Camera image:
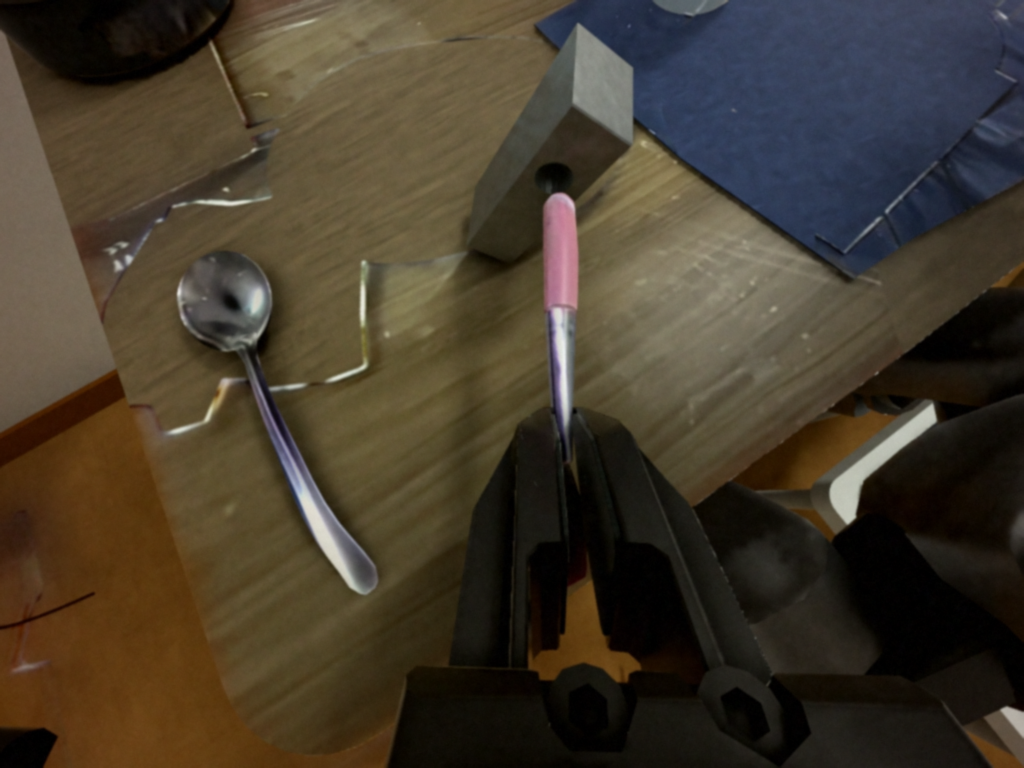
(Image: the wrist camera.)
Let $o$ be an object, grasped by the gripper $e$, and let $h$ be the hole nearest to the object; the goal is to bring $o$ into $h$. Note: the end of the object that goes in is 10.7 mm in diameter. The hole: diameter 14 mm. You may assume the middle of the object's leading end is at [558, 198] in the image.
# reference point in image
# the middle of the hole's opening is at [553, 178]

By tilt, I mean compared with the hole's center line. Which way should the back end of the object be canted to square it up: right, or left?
It should be canted left.

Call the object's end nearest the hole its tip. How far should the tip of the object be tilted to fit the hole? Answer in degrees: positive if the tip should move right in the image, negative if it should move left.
+4°

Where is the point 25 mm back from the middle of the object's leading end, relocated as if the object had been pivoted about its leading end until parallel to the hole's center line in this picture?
[554, 261]

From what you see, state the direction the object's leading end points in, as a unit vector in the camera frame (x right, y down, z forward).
[0.03, -0.95, 0.30]

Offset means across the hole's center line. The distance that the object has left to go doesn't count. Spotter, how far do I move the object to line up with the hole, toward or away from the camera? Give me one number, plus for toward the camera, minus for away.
-4.2 mm

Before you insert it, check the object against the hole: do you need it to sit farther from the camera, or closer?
Farther

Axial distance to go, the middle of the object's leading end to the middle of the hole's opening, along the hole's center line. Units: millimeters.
12.7 mm

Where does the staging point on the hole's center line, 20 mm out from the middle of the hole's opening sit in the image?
[550, 224]

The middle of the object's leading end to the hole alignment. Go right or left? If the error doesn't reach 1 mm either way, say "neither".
Left

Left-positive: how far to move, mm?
2.2 mm

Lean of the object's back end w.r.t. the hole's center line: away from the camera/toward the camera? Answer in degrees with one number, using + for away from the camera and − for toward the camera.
-1

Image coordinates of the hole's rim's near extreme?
[554, 162]

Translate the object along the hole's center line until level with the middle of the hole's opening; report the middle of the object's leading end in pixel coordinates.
[560, 169]
